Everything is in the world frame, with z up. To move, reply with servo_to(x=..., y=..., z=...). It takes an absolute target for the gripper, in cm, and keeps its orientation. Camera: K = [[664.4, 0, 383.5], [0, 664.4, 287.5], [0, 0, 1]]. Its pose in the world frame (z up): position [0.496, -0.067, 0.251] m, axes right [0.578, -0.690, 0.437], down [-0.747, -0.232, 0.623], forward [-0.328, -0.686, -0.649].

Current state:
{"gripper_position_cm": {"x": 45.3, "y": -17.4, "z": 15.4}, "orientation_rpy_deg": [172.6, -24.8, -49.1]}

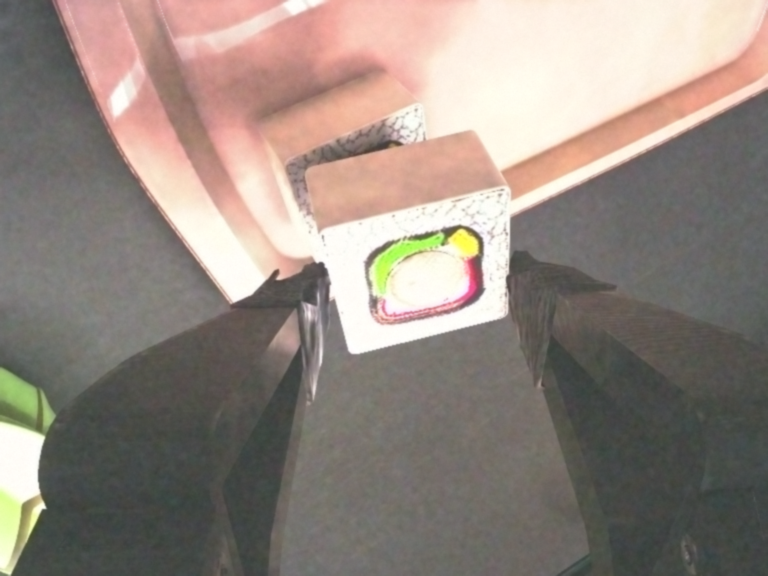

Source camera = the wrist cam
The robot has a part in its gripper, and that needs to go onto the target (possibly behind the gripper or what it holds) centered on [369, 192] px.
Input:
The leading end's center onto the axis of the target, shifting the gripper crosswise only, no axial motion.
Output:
servo_to(x=44.9, y=-17.9, z=15.4)
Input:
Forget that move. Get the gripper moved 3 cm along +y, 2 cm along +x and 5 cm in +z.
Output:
servo_to(x=47.3, y=-14.4, z=20.4)
